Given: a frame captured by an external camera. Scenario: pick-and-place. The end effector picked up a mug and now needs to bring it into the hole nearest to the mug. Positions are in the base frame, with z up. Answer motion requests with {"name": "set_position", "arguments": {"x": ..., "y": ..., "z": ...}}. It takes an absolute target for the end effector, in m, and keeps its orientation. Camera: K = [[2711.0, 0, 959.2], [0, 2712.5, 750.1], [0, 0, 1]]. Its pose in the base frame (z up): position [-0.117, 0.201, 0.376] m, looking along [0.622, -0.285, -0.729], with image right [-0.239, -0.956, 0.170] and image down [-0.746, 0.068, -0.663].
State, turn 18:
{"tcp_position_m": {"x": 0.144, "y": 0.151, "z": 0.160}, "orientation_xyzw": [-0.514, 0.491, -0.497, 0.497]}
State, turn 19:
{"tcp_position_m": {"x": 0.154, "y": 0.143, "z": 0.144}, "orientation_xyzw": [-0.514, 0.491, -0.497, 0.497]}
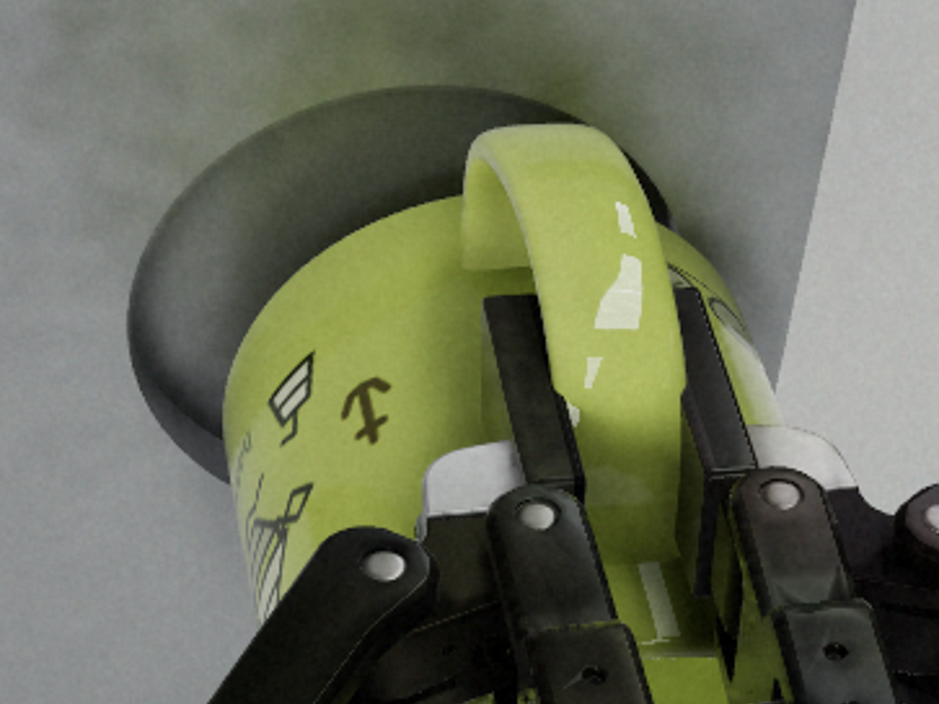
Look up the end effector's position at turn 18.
{"x": 0.144, "y": 0.151, "z": 0.160}
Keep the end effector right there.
{"name": "set_position", "arguments": {"x": 0.154, "y": 0.143, "z": 0.144}}
